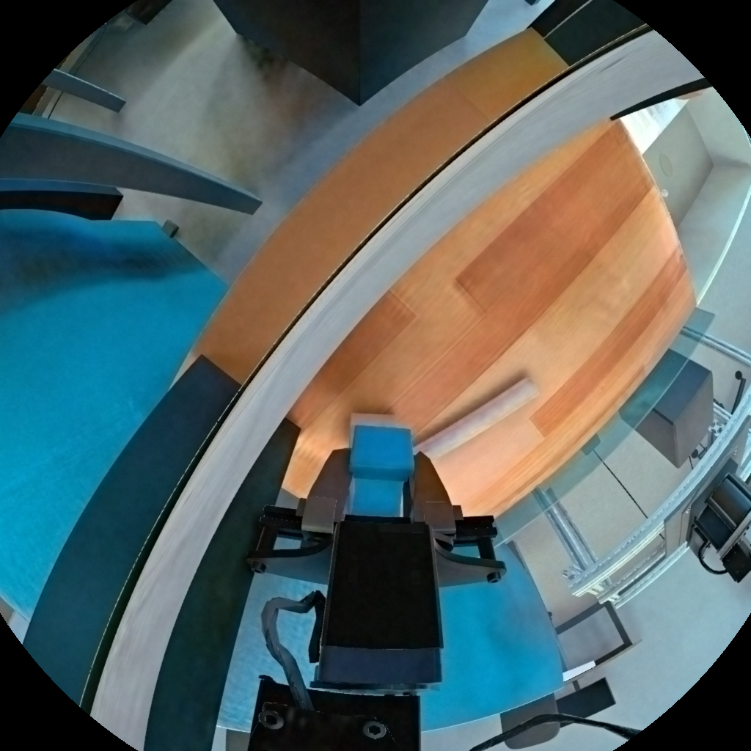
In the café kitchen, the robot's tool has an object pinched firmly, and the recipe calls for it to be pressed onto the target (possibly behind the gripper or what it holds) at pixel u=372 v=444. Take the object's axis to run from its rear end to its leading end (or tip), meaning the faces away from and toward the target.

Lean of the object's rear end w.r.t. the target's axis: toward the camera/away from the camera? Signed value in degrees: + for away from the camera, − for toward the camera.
5
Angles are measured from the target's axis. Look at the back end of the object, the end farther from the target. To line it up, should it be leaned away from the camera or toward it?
Toward it
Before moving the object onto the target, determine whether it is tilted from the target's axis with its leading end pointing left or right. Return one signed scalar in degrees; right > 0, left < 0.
6
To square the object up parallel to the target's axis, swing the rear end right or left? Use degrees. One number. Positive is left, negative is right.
-6
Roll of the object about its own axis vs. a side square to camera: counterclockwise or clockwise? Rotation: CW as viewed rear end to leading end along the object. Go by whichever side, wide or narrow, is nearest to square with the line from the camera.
clockwise
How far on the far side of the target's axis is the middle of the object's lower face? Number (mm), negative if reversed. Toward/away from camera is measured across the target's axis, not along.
-1.7
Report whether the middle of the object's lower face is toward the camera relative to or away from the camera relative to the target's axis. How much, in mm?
toward, 1.7 mm
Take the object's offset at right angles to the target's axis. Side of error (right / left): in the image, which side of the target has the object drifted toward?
Right
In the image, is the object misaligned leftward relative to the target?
No
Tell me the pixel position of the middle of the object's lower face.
x=378, y=466
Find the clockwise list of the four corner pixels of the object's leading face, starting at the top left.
x=355, y=423, x=411, y=427, x=396, y=499, x=351, y=496
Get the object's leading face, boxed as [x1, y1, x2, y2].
[351, 423, 411, 499]
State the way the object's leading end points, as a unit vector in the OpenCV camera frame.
[0.03, -0.48, 0.88]
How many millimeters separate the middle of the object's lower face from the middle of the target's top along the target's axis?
23.2 mm
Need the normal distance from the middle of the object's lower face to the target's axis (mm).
2.8 mm
